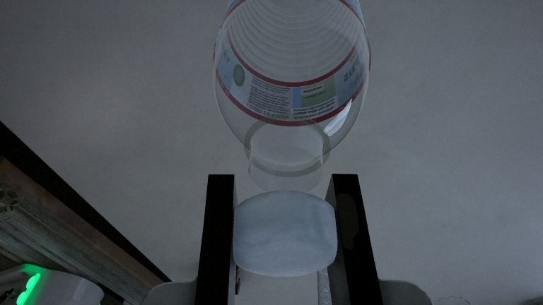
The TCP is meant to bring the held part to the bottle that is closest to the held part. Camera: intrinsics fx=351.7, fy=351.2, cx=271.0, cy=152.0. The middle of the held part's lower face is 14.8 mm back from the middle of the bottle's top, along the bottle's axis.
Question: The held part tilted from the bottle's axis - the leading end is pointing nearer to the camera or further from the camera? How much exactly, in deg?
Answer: Nearer, 5°
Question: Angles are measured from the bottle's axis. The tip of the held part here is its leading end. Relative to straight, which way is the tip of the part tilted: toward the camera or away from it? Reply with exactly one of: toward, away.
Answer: toward
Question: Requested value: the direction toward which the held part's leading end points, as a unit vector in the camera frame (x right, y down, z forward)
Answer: [-0.01, -0.77, 0.64]
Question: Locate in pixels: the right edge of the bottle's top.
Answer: (323, 174)
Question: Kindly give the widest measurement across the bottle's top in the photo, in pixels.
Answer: 75 px
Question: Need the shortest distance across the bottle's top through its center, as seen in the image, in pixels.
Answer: 50 px
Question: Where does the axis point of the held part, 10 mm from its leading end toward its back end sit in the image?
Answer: (284, 253)
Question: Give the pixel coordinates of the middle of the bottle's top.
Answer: (285, 172)
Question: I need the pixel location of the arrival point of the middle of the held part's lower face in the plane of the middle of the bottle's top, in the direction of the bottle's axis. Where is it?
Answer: (285, 177)
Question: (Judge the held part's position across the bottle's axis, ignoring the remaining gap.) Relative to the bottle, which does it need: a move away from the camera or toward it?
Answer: toward
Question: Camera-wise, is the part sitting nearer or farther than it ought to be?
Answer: farther
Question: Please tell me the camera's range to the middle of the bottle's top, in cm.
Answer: 10.5 cm
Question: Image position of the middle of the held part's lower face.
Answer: (283, 218)
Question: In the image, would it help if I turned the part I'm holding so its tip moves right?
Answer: Yes
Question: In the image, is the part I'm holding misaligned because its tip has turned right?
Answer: No
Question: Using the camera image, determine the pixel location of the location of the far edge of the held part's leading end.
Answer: (281, 241)
